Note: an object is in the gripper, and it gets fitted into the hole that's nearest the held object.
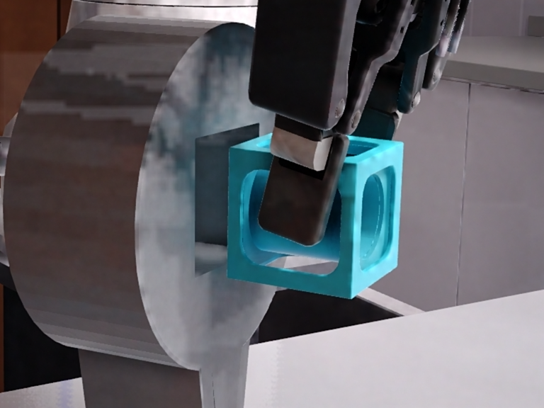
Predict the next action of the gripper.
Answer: Move the object 9 mm towards the camera. Then slide it straight in.
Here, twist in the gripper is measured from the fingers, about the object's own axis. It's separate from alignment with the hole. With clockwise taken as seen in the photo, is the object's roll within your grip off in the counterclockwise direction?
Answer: Yes
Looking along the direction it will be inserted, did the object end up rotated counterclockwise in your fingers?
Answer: Yes
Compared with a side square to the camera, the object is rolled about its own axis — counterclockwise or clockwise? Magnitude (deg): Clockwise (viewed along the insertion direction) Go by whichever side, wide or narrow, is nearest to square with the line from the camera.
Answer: 16° counterclockwise
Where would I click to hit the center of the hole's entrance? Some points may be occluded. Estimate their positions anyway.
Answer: (228, 197)
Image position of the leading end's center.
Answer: (256, 200)
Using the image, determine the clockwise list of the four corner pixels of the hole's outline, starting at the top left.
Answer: (195, 138), (259, 118), (257, 250), (194, 282)
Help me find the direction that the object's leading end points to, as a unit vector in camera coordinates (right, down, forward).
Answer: [-0.91, -0.13, 0.40]
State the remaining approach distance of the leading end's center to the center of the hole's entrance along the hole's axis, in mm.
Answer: 6 mm
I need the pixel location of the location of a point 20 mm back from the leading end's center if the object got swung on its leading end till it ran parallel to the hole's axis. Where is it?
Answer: (309, 207)
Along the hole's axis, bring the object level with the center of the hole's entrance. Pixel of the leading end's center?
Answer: (240, 198)
